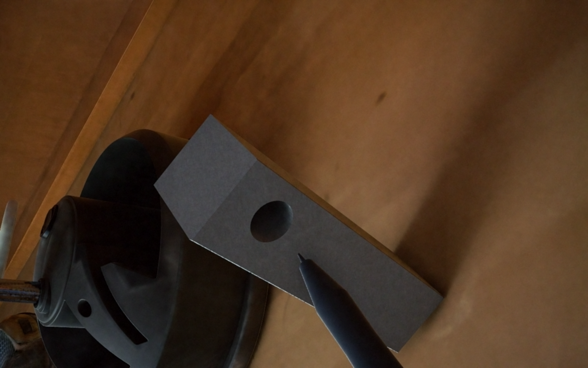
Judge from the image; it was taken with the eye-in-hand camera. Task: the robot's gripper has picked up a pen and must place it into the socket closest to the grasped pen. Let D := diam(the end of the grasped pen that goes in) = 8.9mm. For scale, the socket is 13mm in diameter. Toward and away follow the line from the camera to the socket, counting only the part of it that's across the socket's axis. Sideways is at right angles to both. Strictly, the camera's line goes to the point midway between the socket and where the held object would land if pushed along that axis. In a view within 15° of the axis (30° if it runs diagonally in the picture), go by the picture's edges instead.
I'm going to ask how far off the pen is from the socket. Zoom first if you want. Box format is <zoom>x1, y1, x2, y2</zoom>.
<zoom>210, 160, 370, 320</zoom>
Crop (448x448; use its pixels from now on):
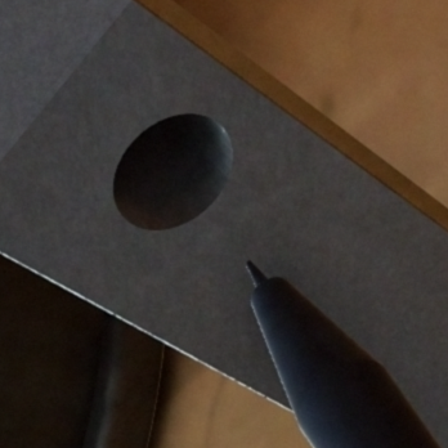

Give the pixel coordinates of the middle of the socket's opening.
(173, 172)

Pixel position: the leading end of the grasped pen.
(247, 261)

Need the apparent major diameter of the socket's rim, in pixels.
134 px

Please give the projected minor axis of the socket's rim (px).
100 px

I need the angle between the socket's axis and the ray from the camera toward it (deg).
41°

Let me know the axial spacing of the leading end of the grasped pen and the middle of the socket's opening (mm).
10 mm

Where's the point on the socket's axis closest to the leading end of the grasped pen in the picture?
(224, 228)

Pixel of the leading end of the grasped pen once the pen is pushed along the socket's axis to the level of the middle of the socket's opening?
(197, 205)

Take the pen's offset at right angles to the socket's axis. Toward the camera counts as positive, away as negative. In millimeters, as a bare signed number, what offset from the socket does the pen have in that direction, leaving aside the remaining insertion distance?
-5

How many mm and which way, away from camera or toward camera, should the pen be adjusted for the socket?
5 mm toward the camera.

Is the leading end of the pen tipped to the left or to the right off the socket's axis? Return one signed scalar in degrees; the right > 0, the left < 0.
5

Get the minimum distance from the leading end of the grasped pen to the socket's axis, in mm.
5 mm
